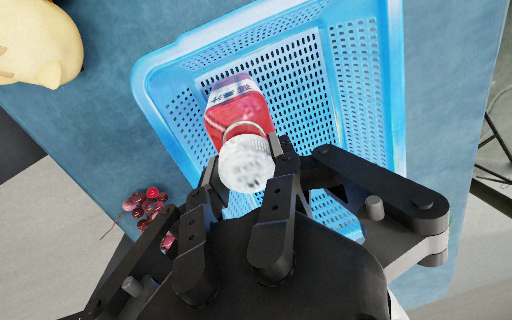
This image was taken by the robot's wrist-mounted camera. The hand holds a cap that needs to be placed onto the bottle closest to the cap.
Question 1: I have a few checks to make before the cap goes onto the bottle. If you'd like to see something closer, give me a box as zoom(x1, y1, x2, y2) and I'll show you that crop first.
zoom(190, 110, 290, 210)
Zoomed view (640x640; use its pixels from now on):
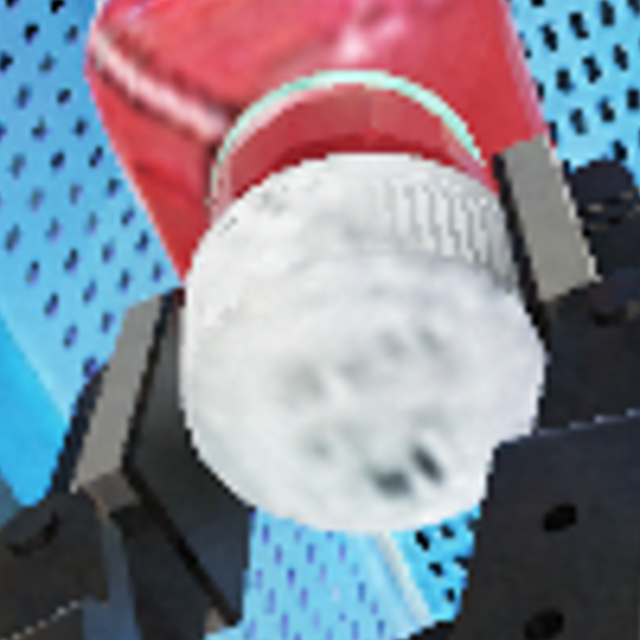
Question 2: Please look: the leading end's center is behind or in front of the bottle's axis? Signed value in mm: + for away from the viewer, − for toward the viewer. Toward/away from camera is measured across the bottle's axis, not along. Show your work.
Leading end at [366, 307], bottle at [361, 271]
Gap along the axis ≈ 4.9 mm
Pushed straight on, it lands at [362, 287]
Its miss has a component of 16.1 px away from the viewer
Scale that way ≈ 7.74 px/mm
Offset = 16.1 / 7.74 = 2.1 mm
Answer: +2.1
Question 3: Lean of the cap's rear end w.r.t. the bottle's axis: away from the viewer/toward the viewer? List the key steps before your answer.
If it were straight, the cap would be seen about 29° from end-on
It's seen about 37° from end-on
Its rear end leans 37 - 29 = 8° away from the viewer, so its leading end points toward the viewer
Answer: away
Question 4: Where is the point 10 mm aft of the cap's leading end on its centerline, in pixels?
[371, 364]
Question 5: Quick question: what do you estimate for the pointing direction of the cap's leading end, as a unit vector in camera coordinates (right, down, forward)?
[-0.09, -0.61, 0.79]
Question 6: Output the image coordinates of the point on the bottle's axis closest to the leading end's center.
[364, 291]
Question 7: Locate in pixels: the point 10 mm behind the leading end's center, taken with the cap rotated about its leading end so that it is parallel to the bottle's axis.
[374, 352]
